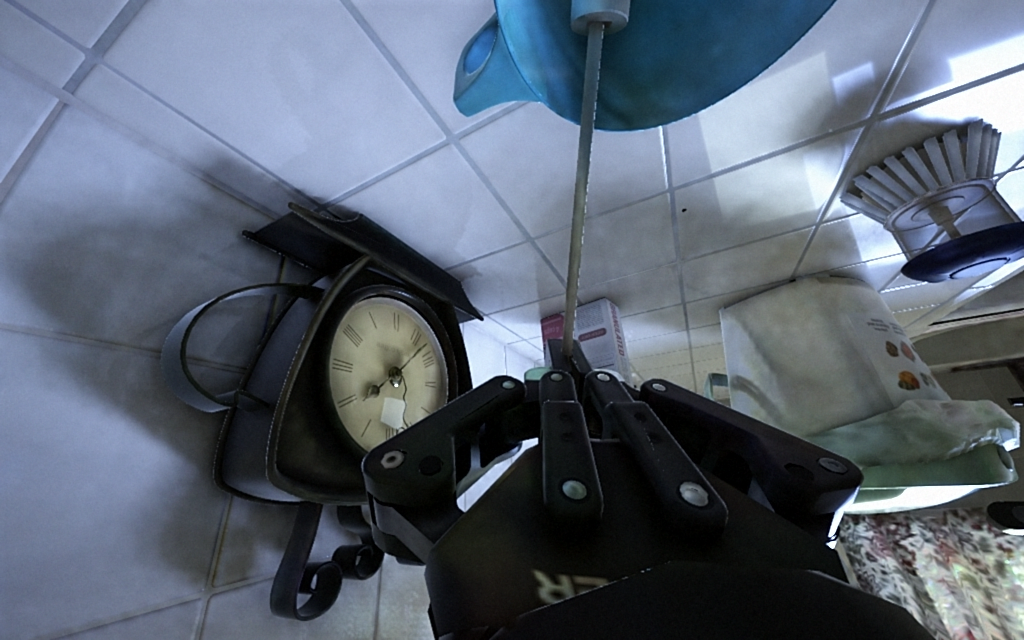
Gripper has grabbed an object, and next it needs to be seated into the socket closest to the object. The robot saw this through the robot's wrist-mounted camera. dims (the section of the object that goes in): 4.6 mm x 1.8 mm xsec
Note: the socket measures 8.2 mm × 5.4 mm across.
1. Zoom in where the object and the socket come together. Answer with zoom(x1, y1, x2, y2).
zoom(540, 0, 670, 130)
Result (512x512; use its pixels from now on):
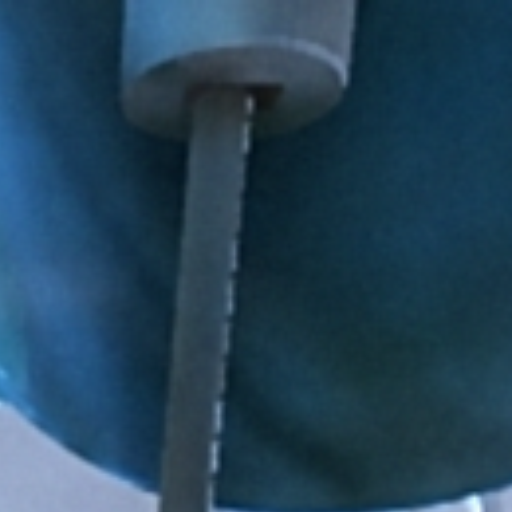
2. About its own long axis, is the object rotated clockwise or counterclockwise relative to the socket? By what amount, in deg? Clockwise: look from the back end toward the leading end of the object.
Hard to tell from this view: somewhere between 11° counterclockwise and 44° counterclockwise. A closer look or another angle would help.
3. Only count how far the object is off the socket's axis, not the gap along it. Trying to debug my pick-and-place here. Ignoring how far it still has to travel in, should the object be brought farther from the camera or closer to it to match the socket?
Farther
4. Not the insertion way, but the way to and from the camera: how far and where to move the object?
4.1 mm farther from the camera
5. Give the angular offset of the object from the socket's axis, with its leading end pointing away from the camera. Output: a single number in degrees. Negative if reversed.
1
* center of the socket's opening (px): [230, 97]
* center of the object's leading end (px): [223, 93]
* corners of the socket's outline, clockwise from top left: [188, 82], [287, 84], [270, 112], [176, 110]
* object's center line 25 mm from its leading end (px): [192, 436]
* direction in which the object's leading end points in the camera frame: [0.03, -0.94, -0.33]
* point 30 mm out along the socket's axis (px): [195, 494]
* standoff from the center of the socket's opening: 1.2 mm
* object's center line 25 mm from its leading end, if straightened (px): [193, 438]
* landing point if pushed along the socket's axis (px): [224, 76]
